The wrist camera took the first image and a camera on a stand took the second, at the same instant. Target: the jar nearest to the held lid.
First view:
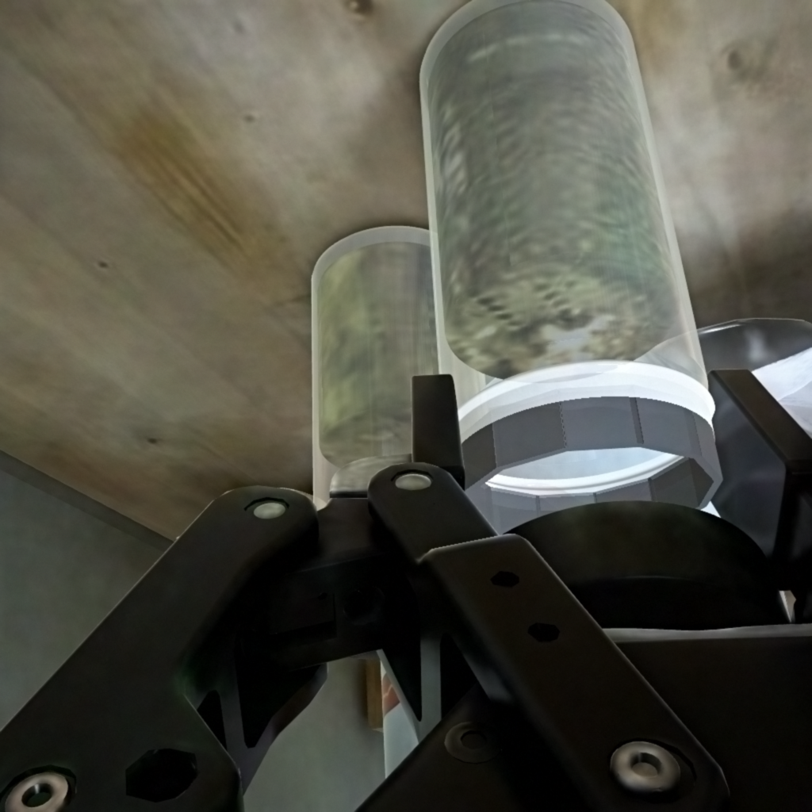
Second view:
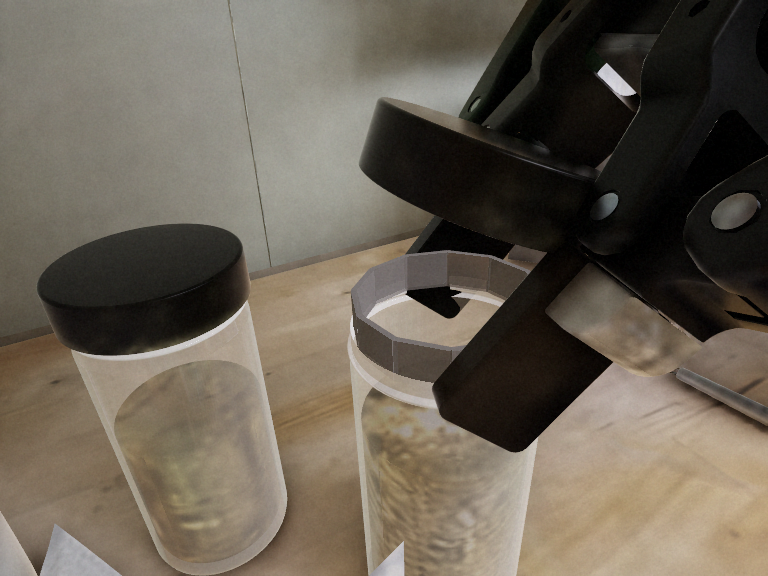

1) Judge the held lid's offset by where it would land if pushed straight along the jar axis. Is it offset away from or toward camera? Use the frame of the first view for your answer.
Toward

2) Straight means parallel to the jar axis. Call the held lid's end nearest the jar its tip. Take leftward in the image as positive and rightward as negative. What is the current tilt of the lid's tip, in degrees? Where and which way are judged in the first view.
2°

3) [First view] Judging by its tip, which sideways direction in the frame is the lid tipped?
Left

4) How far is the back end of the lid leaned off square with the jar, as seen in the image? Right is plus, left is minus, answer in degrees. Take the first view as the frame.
2°

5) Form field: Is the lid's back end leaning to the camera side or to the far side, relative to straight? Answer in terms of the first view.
The back end leans 20° to the camera side.

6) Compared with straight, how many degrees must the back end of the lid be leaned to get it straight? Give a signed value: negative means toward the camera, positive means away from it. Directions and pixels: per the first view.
+20°
